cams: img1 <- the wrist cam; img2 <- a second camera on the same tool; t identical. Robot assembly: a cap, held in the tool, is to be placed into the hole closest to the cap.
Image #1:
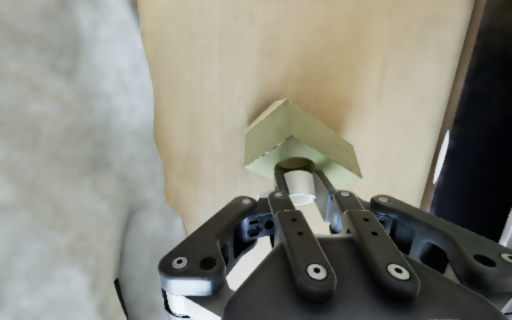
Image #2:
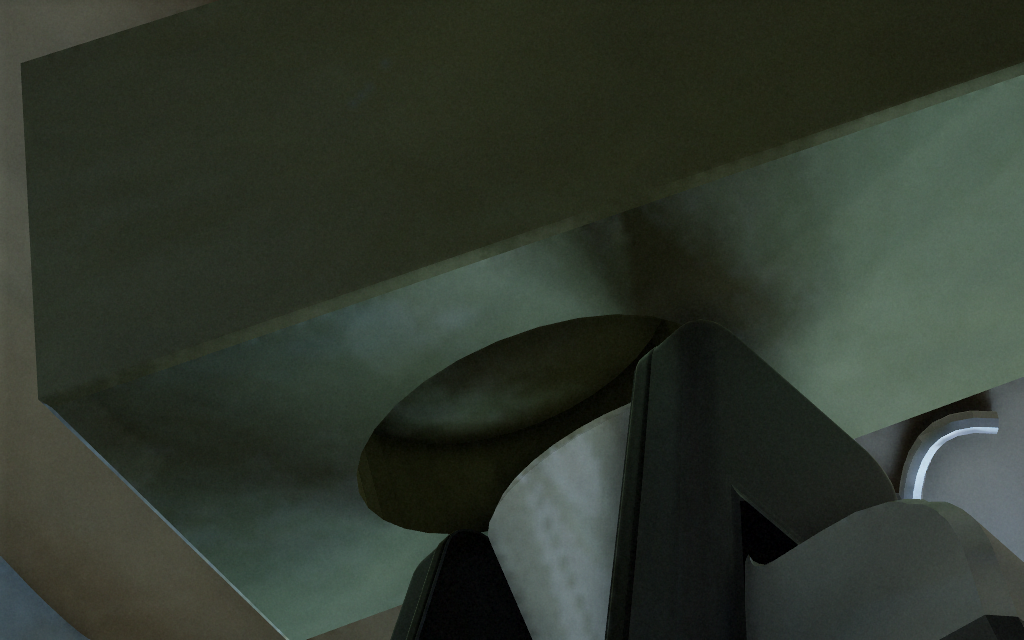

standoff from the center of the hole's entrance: 3.2 mm
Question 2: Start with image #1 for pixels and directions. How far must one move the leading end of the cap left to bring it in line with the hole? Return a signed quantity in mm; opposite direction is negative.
0.2
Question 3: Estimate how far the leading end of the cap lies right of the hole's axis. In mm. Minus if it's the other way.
0.2
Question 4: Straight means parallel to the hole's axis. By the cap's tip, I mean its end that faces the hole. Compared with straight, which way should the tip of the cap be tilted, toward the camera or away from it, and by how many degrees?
Away from the camera, 6°
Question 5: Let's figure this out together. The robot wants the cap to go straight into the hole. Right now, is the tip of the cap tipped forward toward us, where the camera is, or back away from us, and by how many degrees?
Forward toward us, 6 degrees.
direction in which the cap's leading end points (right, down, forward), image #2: [-0.39, -0.76, 0.52]
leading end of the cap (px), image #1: x=295, y=177
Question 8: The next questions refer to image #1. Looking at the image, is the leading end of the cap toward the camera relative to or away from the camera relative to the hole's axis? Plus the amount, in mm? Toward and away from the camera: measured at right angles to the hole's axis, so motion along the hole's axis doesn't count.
away, 7.3 mm
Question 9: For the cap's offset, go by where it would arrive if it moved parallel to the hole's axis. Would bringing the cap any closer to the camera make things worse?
No
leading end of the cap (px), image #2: x=621, y=469
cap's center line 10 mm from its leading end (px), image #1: x=296, y=189
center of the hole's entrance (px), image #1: x=294, y=168
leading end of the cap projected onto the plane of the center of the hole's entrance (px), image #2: x=607, y=438
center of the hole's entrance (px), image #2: x=541, y=436
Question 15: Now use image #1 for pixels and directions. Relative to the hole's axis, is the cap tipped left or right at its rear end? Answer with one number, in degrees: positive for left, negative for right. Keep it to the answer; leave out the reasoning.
0
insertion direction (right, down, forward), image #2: [-0.31, -0.76, 0.57]
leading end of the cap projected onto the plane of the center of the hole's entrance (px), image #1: x=295, y=173
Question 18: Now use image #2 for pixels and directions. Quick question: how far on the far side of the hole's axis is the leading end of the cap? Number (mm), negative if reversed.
5.0
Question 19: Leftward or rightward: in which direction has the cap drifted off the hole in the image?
Rightward
